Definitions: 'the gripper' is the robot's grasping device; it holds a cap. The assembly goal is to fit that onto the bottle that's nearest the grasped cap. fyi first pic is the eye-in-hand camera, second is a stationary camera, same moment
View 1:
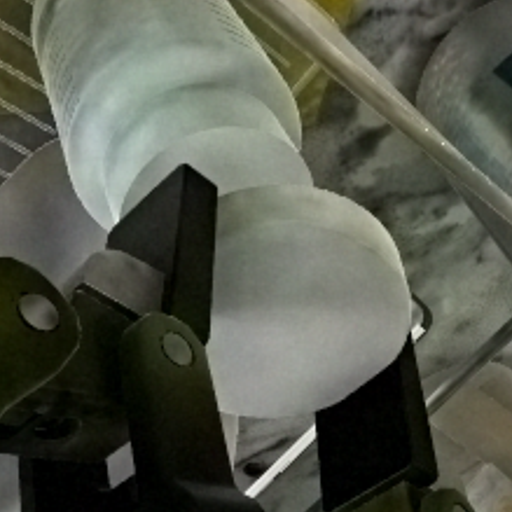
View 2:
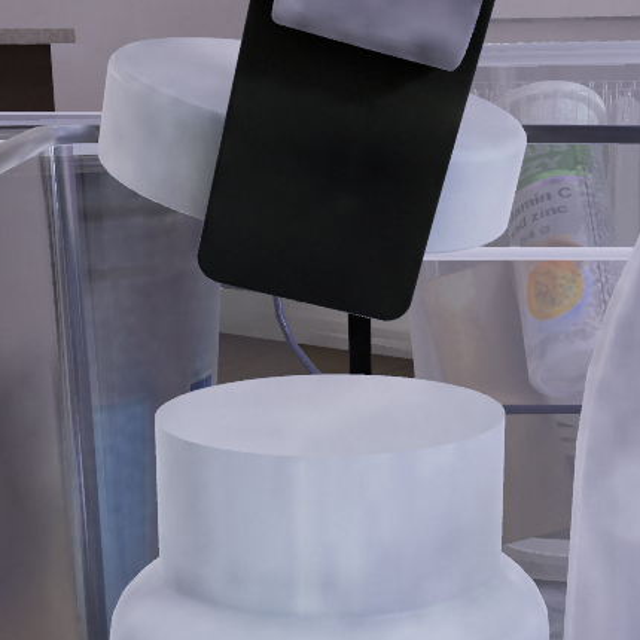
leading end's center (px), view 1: (275, 290)
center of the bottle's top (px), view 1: (221, 217)
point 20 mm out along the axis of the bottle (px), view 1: (251, 276)
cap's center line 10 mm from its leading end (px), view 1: (279, 328)
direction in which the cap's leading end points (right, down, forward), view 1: [-0.13, -0.66, 0.74]
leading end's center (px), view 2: (305, 184)
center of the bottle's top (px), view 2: (330, 409)
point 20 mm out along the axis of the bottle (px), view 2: (326, 237)
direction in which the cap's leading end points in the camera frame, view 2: [-0.19, 0.89, 0.41]
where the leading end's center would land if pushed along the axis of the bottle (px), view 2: (311, 406)
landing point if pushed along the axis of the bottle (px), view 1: (233, 212)
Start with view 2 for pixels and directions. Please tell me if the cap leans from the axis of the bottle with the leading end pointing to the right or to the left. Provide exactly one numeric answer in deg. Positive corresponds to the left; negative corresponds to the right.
11
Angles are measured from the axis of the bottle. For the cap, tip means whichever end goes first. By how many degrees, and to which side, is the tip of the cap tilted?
11° to the left
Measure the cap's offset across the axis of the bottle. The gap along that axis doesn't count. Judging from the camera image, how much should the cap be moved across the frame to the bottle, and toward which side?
2.2 mm toward the right
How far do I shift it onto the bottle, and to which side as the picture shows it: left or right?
2.2 mm to the right
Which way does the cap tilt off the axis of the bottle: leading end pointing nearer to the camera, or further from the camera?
further
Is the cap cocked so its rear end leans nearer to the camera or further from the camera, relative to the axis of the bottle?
nearer
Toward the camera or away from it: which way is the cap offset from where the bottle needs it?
Away
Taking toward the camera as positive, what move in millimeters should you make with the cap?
1.5 mm
